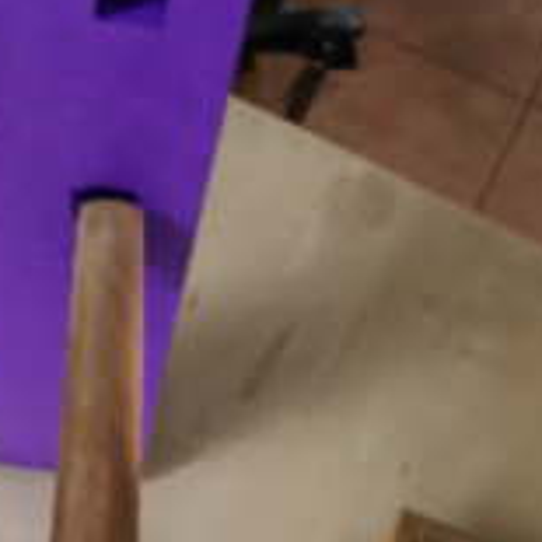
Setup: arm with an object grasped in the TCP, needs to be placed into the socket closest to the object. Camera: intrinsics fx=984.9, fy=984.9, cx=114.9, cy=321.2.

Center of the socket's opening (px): (109, 213)
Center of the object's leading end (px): (109, 218)
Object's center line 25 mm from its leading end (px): (104, 321)
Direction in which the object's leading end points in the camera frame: [0.04, -0.86, 0.51]
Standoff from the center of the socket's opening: 0.31 cm
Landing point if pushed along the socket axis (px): (111, 206)
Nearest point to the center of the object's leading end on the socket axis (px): (107, 224)

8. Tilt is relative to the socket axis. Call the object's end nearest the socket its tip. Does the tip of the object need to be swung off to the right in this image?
Yes.

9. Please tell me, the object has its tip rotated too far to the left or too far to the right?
Too far to the left.

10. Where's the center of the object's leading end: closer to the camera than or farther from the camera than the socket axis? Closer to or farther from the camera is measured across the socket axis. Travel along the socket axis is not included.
Closer

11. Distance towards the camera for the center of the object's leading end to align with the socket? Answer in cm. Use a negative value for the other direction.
-0.25
